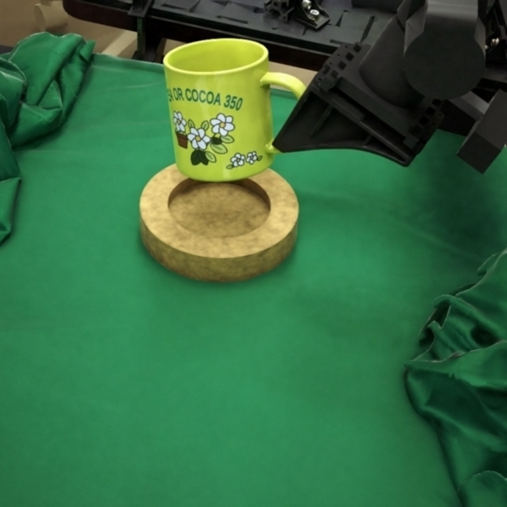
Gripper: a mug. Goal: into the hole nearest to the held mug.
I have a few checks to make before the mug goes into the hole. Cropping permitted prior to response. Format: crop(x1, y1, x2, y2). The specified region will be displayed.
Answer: crop(100, 10, 400, 310)
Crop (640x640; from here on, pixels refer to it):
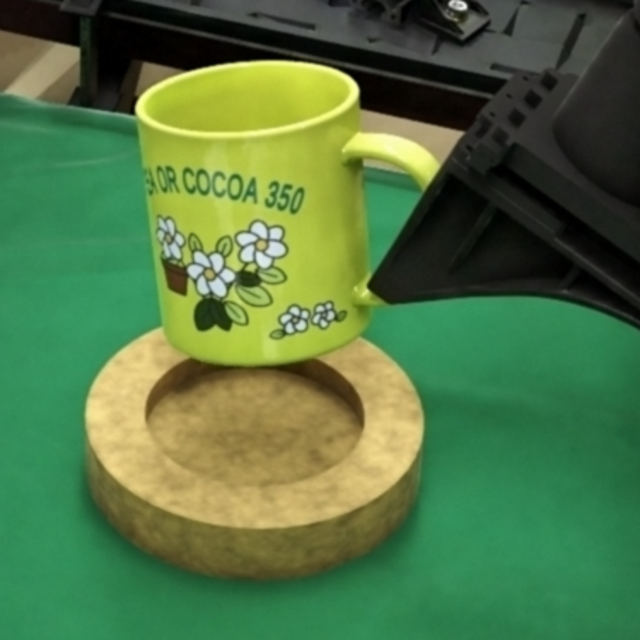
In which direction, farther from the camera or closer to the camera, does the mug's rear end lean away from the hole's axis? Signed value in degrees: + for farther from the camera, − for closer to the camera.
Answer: 15
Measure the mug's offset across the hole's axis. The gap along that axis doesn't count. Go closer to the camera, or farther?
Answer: Farther.
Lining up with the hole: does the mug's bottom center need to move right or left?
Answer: left
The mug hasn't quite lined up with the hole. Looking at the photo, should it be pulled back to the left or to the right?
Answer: It should be pulled back to the left.
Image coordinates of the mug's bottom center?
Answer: (268, 325)
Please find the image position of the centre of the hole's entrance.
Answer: (255, 413)
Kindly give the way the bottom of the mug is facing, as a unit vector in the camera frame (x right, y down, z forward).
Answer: [0.08, 0.89, 0.46]
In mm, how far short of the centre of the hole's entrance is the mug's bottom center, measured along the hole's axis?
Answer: 47.3 mm
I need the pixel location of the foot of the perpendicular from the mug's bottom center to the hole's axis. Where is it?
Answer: (258, 322)
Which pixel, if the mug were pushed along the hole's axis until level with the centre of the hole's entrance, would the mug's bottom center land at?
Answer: (265, 416)
